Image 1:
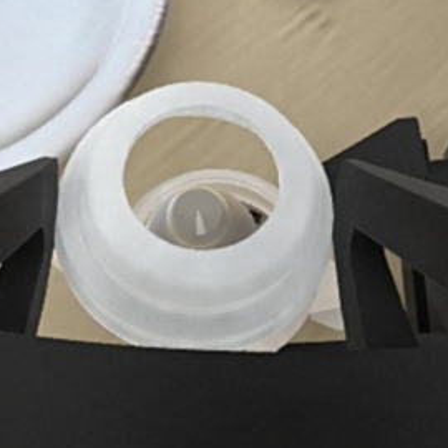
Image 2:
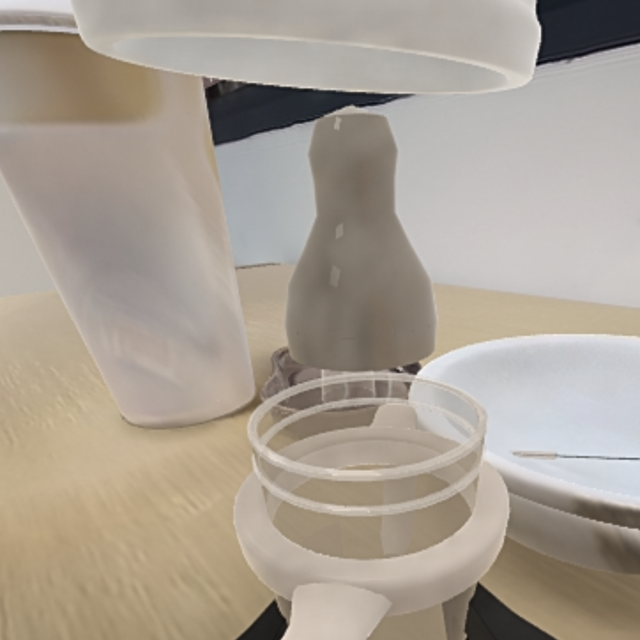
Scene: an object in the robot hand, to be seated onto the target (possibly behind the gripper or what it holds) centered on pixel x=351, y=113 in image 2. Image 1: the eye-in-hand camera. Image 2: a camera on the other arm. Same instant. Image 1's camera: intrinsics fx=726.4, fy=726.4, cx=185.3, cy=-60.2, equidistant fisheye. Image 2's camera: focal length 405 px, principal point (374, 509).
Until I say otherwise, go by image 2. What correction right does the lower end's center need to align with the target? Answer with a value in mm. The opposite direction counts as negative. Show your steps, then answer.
Lower end at (320, 74), target at (351, 113)
Gap along the axis ≈ 3.7 mm
Pushed straight on, it lands at (323, 115)
Its miss has a component of 27.8 px left
Scale that way ≈ 7.7 px/mm
Offset = 27.8 / 7.7 = 3.6 mm
=> 3.6

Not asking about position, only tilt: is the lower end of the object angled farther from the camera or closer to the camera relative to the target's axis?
Farther

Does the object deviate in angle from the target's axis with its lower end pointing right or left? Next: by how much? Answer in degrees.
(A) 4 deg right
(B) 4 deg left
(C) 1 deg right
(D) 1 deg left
B
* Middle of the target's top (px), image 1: (197, 210)
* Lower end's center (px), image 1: (193, 223)
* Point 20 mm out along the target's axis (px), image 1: (193, 178)
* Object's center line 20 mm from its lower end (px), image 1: (201, 183)
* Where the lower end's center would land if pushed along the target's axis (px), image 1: (194, 228)

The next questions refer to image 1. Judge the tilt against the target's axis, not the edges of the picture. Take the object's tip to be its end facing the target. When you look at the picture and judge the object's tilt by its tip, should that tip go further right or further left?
The tip should go further right.

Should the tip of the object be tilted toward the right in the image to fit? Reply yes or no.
yes
